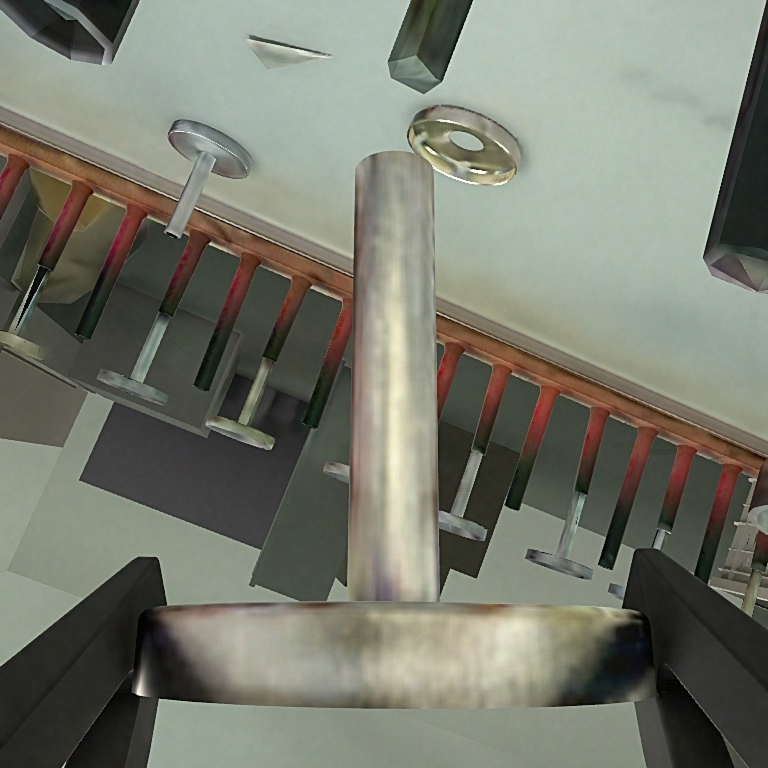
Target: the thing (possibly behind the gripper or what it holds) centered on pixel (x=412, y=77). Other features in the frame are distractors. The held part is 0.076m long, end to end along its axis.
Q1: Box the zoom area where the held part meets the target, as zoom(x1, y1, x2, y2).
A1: zoom(150, 0, 520, 370)
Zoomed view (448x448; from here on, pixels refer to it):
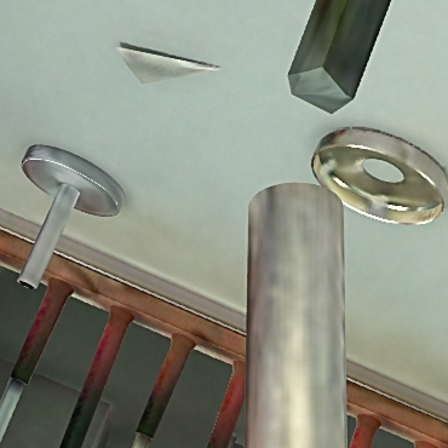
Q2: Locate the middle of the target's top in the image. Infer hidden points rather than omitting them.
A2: [317, 93]
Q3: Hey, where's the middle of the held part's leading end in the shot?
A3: [296, 209]
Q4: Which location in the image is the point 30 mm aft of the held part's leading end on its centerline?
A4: [295, 427]
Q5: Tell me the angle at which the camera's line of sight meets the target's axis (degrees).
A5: 61°
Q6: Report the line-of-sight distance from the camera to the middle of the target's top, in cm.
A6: 13.3 cm
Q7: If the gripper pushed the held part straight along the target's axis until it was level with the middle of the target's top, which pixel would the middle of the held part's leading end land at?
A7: [330, 125]
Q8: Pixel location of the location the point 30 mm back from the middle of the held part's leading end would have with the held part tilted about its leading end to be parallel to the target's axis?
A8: [209, 419]
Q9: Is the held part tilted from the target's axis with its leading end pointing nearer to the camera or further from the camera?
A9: further
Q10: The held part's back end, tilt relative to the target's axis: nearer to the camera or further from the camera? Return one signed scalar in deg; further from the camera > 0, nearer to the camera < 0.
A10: -11
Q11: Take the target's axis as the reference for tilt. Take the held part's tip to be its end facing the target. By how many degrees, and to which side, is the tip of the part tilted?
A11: 19° to the left
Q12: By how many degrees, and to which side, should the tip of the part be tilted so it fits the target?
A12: 19° to the right
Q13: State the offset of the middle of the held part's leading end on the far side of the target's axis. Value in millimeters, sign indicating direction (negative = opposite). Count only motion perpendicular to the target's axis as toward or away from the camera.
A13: 5.8
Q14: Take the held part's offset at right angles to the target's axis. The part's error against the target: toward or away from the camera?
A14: Away
